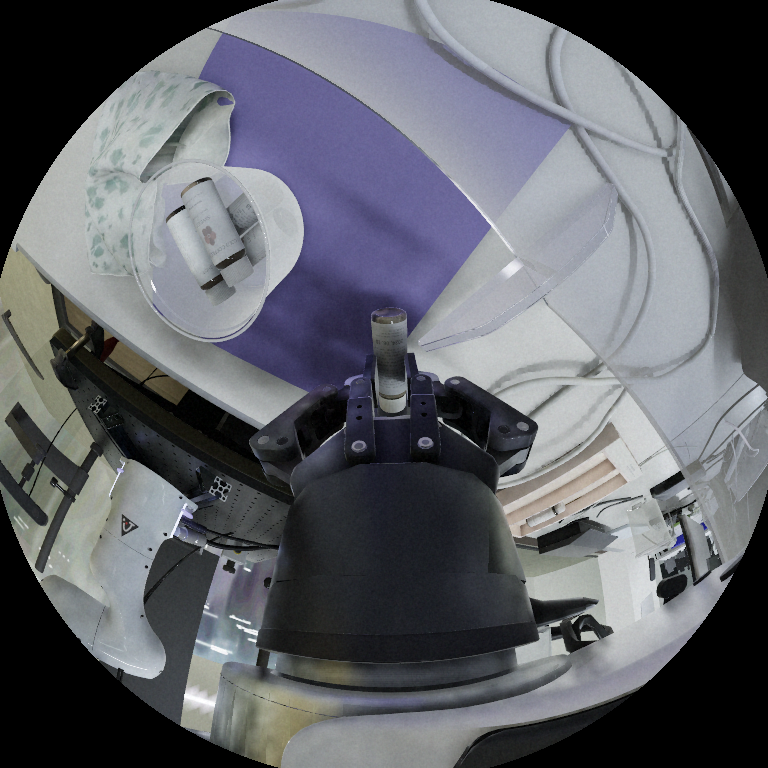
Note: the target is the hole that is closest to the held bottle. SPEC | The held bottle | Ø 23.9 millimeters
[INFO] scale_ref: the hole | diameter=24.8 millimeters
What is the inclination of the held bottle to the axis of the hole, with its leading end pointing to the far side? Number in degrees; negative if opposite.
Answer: -7
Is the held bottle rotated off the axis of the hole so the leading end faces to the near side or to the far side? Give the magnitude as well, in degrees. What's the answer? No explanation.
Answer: 7° to the near side
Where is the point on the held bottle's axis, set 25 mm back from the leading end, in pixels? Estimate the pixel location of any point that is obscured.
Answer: [391, 379]
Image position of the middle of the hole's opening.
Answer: [392, 410]
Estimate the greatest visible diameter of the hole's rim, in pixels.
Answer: 30
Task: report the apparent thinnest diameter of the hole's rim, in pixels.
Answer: 22
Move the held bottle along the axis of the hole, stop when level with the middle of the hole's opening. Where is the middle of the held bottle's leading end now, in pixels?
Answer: [392, 409]
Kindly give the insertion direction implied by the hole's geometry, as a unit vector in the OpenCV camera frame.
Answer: [0.05, 0.75, 0.66]
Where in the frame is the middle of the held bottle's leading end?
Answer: [392, 405]
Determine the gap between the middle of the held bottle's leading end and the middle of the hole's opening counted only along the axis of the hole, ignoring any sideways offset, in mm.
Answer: 5
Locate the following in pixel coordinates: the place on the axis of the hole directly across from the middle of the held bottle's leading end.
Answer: [392, 405]
